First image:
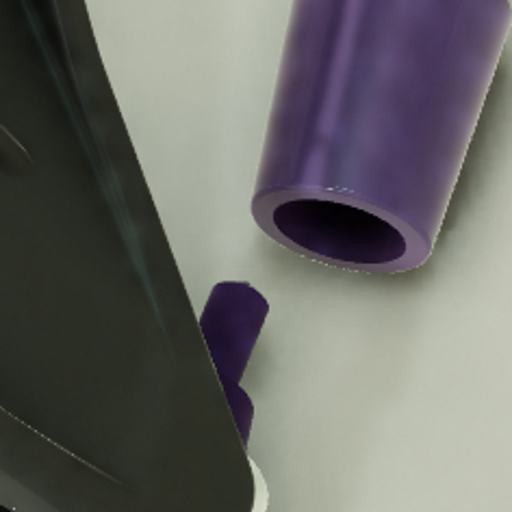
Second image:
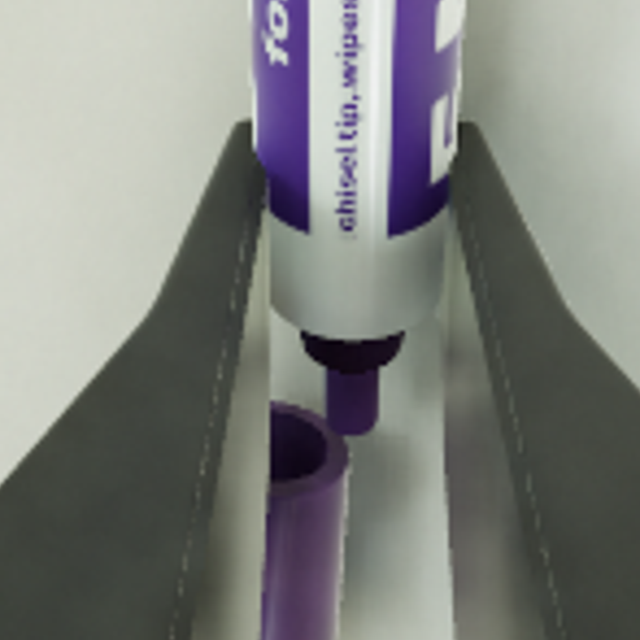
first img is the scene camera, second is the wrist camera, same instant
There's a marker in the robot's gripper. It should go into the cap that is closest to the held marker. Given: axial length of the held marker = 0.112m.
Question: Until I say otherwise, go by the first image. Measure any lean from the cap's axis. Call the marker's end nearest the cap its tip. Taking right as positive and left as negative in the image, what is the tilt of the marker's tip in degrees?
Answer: 5°
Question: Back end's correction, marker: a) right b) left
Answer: a
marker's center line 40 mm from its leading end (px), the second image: [355, 81]
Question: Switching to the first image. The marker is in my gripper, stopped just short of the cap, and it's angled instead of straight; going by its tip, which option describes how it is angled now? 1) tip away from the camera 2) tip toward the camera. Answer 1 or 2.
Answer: 1
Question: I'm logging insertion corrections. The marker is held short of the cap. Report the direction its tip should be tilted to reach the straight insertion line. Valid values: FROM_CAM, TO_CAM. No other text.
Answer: TO_CAM
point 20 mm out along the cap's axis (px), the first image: [278, 453]
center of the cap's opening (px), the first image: [339, 231]
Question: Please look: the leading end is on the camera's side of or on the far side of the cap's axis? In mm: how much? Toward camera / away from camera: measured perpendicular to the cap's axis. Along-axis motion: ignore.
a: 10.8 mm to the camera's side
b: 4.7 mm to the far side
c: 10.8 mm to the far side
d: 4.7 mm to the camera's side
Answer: b
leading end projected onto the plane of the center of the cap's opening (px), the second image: [344, 470]
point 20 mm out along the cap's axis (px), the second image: [294, 266]
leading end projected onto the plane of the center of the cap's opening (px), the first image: [261, 233]
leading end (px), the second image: [351, 432]
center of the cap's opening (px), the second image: [270, 444]
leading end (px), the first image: [247, 281]
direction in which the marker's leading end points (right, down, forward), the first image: [0.31, -0.74, 0.60]
